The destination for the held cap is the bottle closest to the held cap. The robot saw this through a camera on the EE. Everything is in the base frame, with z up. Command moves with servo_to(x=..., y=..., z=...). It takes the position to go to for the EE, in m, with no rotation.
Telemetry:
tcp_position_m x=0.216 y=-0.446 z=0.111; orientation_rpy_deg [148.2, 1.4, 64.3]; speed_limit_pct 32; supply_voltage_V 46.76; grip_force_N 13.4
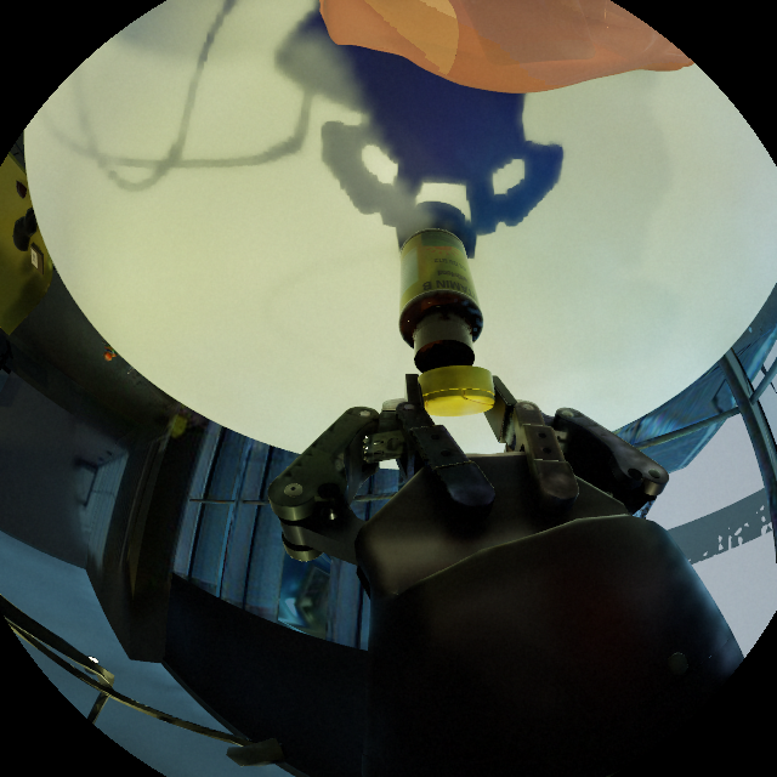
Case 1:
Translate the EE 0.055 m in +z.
servo_to(x=0.216, y=-0.446, z=0.166)
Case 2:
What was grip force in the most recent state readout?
13.4 N
